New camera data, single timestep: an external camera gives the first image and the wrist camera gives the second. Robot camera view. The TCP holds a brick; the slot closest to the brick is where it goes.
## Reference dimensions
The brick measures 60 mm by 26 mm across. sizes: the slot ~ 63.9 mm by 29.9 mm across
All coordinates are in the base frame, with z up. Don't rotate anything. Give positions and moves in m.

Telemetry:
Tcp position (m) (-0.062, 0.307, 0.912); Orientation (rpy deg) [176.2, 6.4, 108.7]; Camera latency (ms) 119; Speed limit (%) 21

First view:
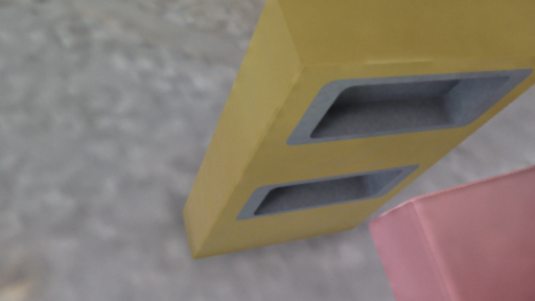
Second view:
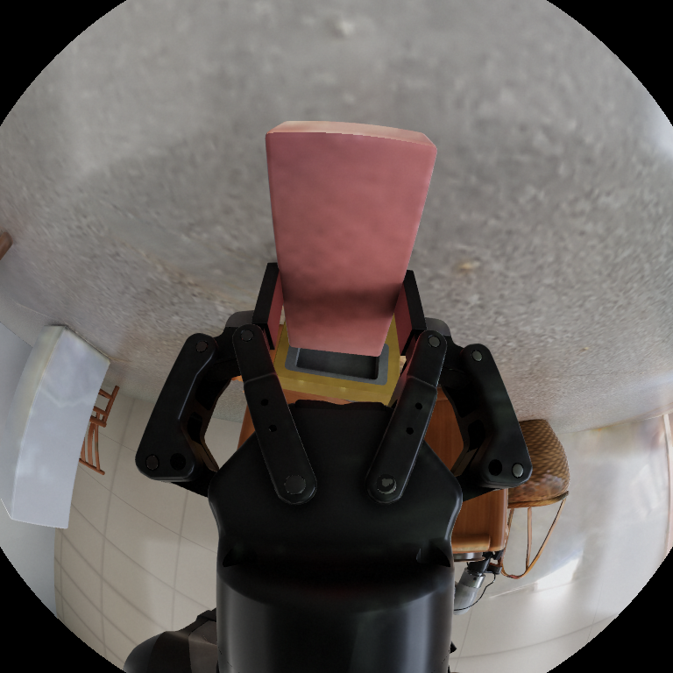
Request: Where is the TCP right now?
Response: (-0.062, 0.307, 0.912)
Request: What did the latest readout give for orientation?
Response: [176.2, 6.4, 108.7]
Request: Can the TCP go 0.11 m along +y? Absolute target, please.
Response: (-0.062, 0.417, 0.912)
